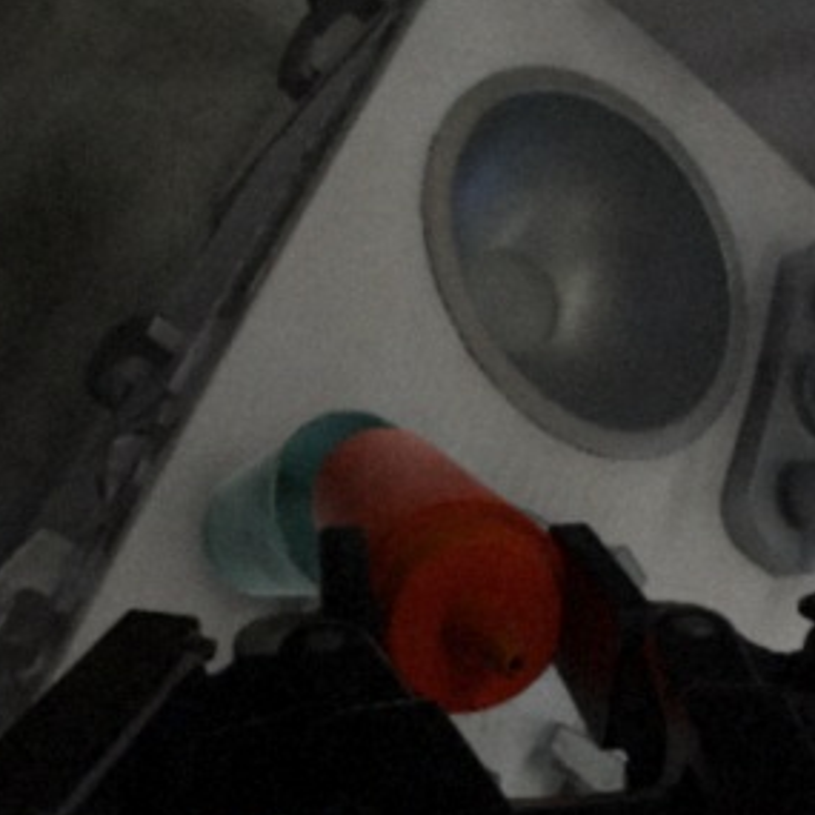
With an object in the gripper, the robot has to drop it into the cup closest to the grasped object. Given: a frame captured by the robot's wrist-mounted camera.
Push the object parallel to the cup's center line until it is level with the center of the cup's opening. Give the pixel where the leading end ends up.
[352, 508]

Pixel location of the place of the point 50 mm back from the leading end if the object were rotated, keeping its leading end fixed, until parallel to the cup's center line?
[504, 463]

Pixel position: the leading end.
[383, 499]

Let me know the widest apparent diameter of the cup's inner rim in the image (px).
180 px

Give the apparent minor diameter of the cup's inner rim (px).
158 px

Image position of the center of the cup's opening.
[358, 502]

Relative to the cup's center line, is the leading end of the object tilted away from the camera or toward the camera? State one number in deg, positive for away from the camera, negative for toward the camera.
23.9

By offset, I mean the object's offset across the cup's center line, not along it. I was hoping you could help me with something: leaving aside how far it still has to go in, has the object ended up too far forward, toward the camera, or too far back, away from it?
forward

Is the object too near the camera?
Yes

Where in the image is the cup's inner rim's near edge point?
[278, 526]

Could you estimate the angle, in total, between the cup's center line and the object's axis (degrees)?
27.4 degrees
